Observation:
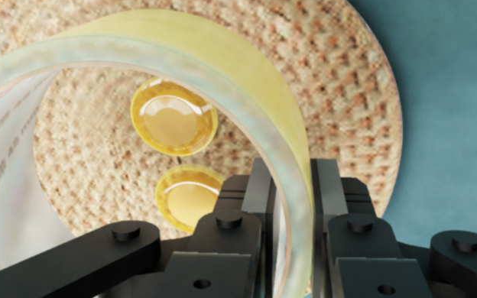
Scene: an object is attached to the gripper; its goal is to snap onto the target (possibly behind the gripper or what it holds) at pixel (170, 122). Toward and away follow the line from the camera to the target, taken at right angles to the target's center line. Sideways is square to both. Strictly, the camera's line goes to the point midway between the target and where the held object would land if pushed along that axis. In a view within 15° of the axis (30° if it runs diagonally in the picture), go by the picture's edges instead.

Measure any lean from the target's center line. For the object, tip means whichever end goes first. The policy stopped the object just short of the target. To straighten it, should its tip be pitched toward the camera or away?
Its tip should be pitched toward the camera.
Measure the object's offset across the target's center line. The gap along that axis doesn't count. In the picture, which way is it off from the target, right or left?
right
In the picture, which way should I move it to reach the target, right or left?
left
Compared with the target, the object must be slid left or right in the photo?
Left
